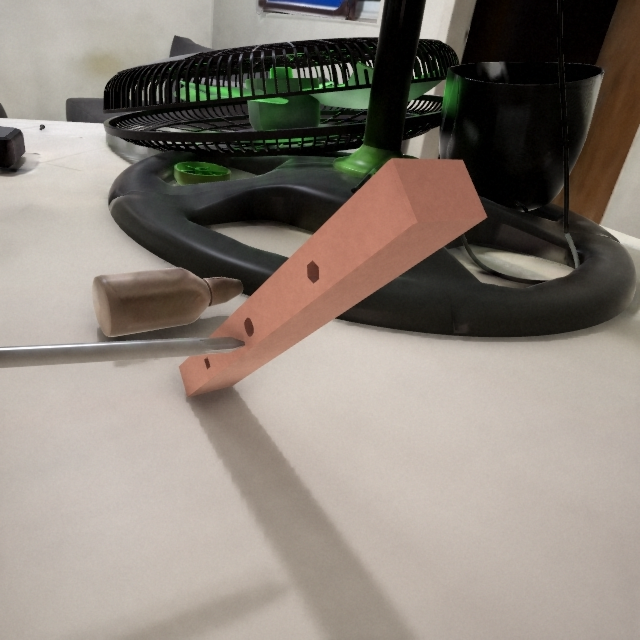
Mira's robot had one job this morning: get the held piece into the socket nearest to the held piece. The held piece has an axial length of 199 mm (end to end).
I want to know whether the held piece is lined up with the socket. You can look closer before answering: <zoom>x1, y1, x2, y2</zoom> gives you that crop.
<zoom>150, 270, 290, 410</zoom>
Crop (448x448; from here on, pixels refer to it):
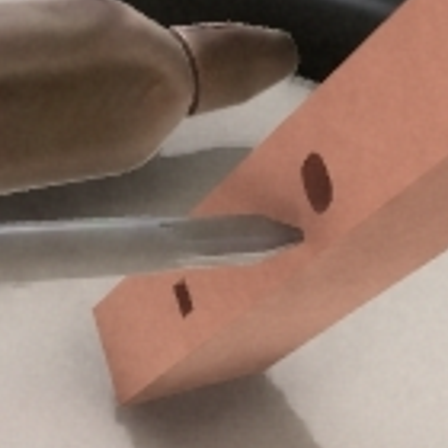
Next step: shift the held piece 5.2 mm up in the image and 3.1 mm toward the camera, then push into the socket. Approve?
No. Tilt the held piece's back end 8 degrees down in the image and 6 degrees toward the camera, pivoting on its leading end. Then make that move, and push it straight in.
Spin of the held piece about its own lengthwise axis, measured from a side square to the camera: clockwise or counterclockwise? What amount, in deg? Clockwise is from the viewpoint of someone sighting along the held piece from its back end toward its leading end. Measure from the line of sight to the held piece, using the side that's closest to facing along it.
Can't tell exactly from this view: probably between 9 degrees counterclockwise and 38 degrees counterclockwise. I'd look again from closer, or from another side.
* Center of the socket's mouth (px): (316, 182)
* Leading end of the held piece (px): (302, 236)
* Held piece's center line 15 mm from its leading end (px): (158, 244)
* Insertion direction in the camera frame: [0.81, -0.16, 0.56]
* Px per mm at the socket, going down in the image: 9.7
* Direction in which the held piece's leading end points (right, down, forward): [0.88, -0.03, 0.47]
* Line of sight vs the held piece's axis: 71 degrees
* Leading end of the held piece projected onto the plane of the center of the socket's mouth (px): (313, 234)
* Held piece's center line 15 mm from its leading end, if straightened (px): (166, 265)
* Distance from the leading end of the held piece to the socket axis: 6.0 mm
